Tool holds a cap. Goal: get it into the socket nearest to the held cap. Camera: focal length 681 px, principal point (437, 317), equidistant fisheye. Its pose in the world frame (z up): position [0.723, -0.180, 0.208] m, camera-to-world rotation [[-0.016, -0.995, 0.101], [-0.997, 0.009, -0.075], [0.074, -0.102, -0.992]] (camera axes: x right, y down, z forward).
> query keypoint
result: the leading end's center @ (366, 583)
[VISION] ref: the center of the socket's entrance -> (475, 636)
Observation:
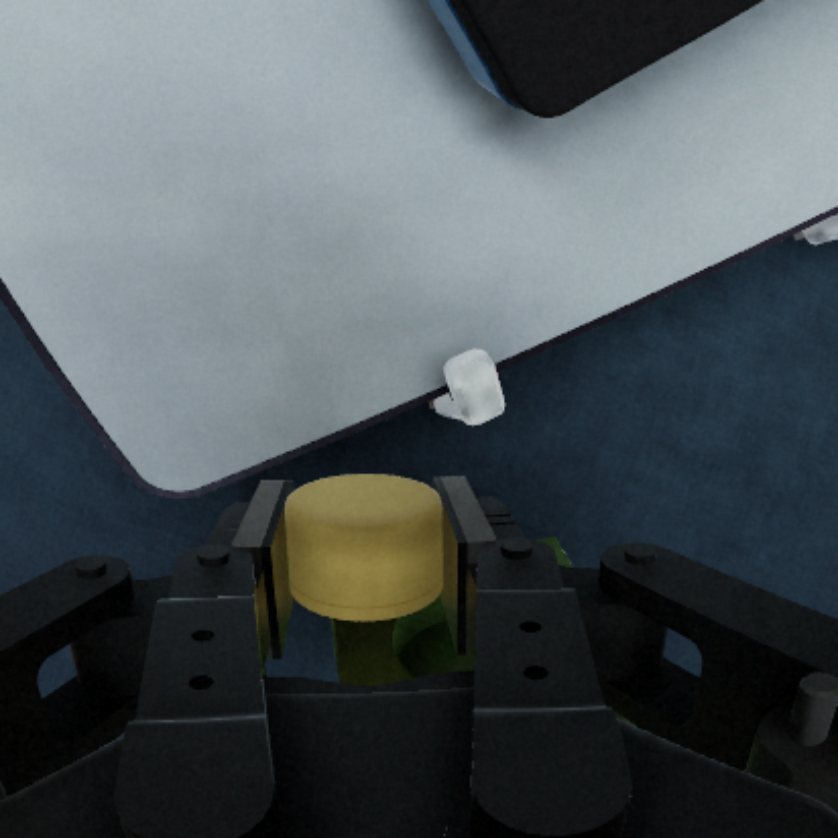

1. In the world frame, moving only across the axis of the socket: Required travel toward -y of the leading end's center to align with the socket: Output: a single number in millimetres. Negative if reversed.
22
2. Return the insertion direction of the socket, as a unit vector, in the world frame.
[-0.90, 0.00, -0.43]
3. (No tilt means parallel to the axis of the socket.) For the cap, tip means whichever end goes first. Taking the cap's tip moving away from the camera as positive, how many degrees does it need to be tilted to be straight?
14°
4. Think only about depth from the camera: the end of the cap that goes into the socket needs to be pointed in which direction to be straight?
Away from the camera
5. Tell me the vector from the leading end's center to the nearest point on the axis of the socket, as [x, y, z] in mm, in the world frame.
[-2.5, -21.7, 5.4]
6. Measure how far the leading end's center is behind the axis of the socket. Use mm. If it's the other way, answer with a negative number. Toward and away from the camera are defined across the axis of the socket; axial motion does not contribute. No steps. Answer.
5
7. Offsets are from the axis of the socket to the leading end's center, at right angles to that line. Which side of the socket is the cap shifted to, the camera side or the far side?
The far side, 5 mm.
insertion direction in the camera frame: [-0.02, 0.94, 0.33]
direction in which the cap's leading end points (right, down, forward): [0.00, 0.99, 0.10]
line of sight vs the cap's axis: 62°
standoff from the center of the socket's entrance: 11 mm
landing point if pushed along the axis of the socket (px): (368, 619)
